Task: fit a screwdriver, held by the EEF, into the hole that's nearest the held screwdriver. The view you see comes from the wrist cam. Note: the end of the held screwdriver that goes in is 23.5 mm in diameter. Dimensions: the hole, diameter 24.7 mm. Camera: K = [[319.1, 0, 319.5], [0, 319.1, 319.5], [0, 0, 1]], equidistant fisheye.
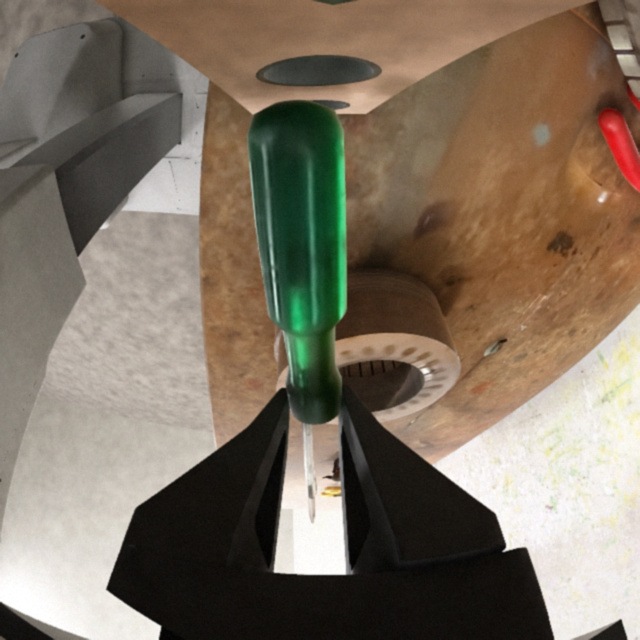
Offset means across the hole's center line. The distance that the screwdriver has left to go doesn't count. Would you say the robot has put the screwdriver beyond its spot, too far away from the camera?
Yes
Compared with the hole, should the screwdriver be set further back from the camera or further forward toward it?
Further forward
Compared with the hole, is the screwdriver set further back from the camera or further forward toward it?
Further back
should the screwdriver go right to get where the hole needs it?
yes
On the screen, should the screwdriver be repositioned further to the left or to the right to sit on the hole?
It should be repositioned further to the right.
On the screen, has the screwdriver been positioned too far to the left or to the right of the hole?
It has been positioned too far to the left.
